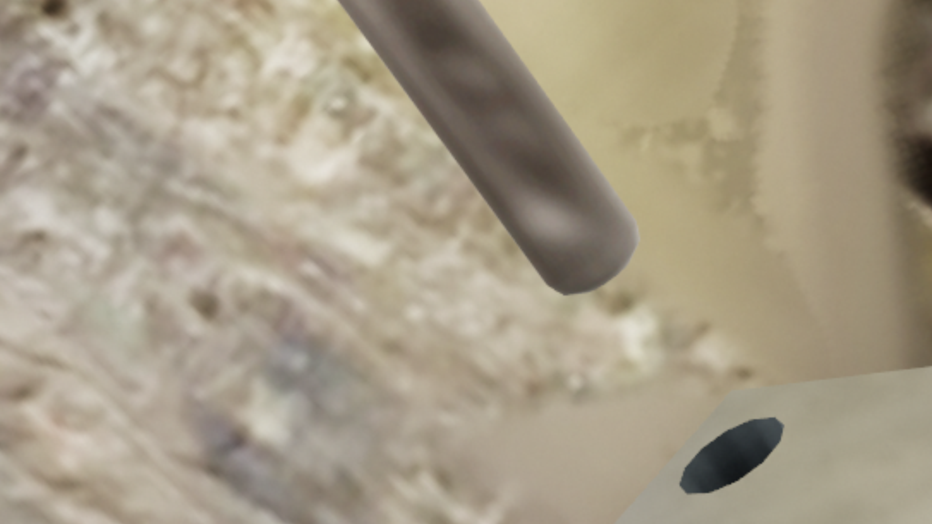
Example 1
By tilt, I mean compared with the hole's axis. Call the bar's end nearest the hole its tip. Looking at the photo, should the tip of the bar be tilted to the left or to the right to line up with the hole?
To the left.

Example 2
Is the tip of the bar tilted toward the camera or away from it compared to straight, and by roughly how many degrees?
Toward the camera, 6°

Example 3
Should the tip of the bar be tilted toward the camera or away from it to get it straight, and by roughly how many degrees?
Away from the camera, 6°

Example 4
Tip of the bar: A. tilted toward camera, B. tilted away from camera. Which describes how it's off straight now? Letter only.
A
